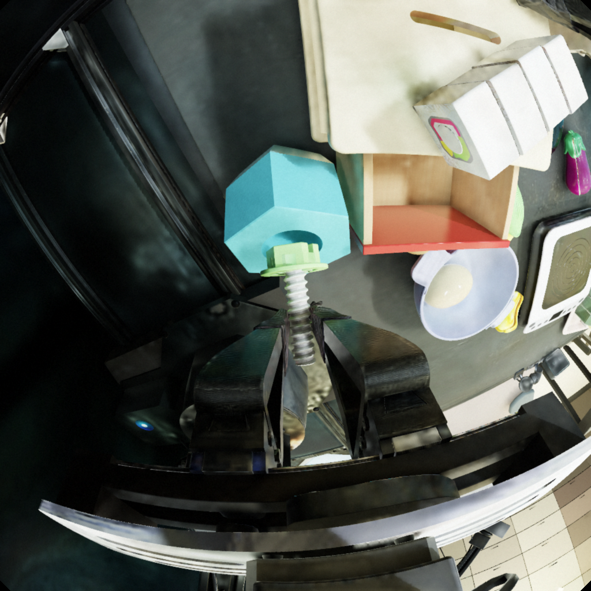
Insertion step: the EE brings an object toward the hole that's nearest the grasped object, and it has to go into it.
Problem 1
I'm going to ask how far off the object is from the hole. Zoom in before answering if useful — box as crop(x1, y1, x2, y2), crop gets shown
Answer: crop(120, 130, 430, 440)
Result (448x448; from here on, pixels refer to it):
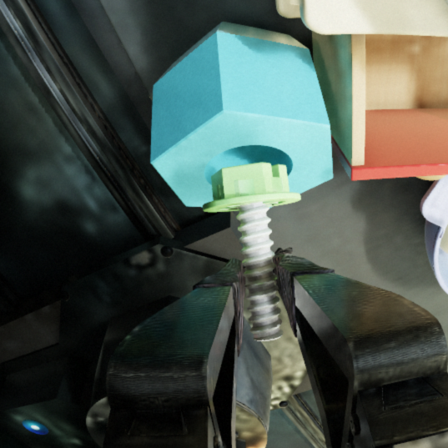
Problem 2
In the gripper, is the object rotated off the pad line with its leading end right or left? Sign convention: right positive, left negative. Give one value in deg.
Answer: -1
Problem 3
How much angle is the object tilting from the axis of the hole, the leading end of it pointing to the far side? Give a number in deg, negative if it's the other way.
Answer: -22
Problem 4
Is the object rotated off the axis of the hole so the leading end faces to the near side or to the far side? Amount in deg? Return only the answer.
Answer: 22 degrees to the near side
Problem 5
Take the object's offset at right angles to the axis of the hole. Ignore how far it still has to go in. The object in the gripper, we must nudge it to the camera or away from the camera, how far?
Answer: Away from the camera, 23.6 mm.
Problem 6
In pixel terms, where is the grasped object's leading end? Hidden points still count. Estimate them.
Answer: (247, 169)
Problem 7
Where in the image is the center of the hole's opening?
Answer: (248, 170)
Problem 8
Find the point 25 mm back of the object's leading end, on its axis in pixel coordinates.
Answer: (256, 240)
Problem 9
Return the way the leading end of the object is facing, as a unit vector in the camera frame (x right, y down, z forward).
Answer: [-0.12, -0.99, 0.00]
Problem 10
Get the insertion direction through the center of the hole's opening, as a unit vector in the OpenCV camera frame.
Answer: [-0.11, -0.92, 0.37]
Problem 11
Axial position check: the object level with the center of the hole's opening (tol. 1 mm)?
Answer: No
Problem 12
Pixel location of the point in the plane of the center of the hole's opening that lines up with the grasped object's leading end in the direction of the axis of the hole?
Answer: (244, 138)
